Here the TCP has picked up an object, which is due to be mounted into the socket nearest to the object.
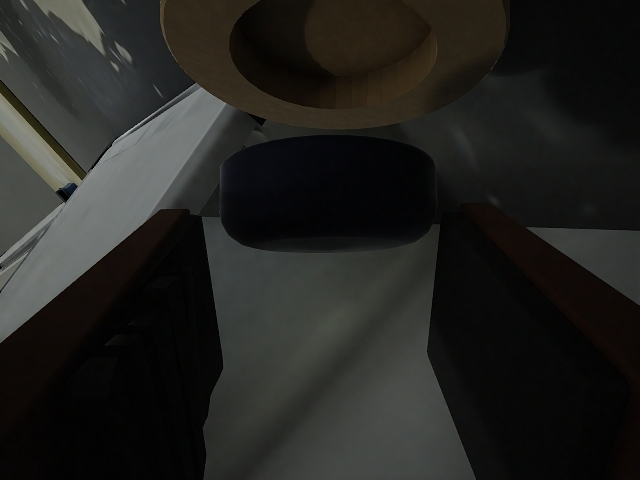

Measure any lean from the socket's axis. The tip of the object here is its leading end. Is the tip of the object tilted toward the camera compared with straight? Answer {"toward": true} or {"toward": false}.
{"toward": true}
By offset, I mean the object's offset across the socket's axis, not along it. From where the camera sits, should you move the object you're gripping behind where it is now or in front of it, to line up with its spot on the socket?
Behind
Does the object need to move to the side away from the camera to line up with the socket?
Yes
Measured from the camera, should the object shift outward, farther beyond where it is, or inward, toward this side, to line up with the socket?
Outward
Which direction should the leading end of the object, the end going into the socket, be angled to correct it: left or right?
right
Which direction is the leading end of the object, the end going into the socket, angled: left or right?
left
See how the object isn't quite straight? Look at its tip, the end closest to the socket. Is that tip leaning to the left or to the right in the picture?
Left
